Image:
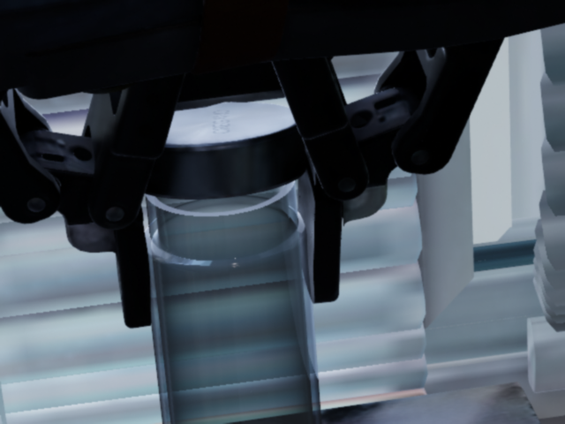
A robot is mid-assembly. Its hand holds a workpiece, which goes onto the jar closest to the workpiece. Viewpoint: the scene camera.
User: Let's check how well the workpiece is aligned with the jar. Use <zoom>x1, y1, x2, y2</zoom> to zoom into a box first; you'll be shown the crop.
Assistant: <zoom>70, 40, 330, 300</zoom>
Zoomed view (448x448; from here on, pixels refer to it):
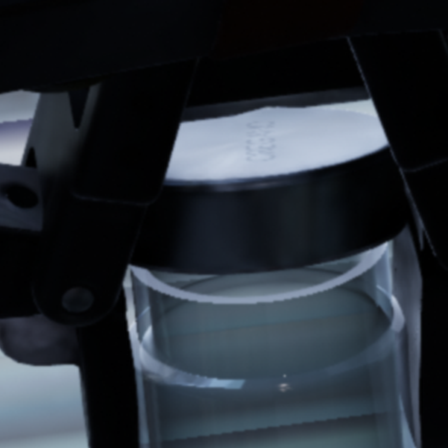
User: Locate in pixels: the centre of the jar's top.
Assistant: (258, 247)
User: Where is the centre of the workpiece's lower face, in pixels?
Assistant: (257, 232)
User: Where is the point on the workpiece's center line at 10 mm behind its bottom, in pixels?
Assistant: (251, 166)
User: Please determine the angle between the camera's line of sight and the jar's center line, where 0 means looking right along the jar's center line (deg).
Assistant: 66°
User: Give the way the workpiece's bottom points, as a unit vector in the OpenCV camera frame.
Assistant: [0.08, 0.96, 0.28]
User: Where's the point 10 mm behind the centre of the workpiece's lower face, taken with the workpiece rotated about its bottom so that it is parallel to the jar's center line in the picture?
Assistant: (251, 169)
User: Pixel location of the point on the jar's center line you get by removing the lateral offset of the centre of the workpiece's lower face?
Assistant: (256, 222)
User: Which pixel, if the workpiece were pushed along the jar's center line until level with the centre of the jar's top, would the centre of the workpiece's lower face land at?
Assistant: (259, 257)
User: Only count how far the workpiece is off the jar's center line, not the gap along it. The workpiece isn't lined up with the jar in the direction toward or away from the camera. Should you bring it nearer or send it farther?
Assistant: Farther
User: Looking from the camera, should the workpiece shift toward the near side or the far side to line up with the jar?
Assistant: Far side
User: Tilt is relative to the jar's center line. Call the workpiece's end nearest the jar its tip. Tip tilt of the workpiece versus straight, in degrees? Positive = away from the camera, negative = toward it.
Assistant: -9°
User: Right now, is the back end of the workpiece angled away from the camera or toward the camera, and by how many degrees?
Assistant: Away from the camera, 9 degrees
